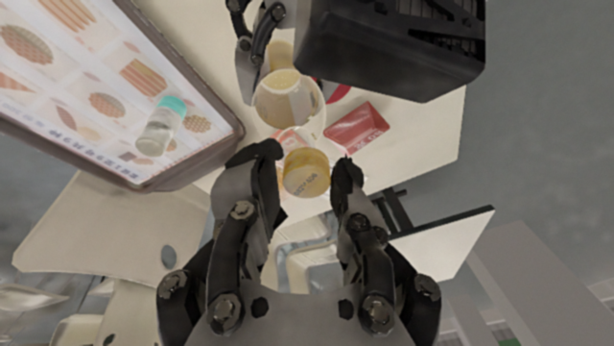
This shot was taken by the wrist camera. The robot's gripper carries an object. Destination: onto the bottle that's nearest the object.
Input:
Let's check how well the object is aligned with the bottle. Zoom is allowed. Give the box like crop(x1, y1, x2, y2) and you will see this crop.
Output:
crop(250, 120, 350, 220)
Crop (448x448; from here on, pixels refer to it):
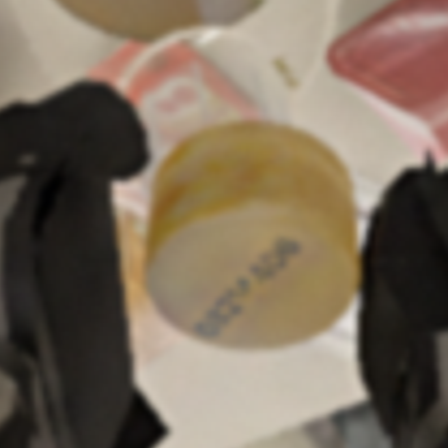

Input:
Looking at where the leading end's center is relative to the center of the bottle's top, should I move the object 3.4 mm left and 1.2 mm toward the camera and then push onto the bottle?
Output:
No. Tilt the object's rear end 9° right and 3° away from the camera, pivoting on its leading end. Then make that move, and push it straight on.

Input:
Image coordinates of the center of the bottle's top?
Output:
[223, 177]

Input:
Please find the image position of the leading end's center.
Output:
[252, 199]

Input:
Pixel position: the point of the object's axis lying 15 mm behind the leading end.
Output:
[252, 276]

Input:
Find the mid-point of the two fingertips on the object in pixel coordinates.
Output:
[253, 204]

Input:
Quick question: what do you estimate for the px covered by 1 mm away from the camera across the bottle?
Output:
5.0

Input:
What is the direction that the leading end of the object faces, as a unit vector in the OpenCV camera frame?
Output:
[0.00, -0.71, 0.71]

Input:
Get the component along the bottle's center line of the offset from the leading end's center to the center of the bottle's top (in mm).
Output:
4.5 mm

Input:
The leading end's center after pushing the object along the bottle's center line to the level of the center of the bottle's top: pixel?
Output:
[247, 178]

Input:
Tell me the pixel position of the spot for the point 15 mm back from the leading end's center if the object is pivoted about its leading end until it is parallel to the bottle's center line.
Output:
[271, 277]

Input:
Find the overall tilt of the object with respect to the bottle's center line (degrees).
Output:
10°
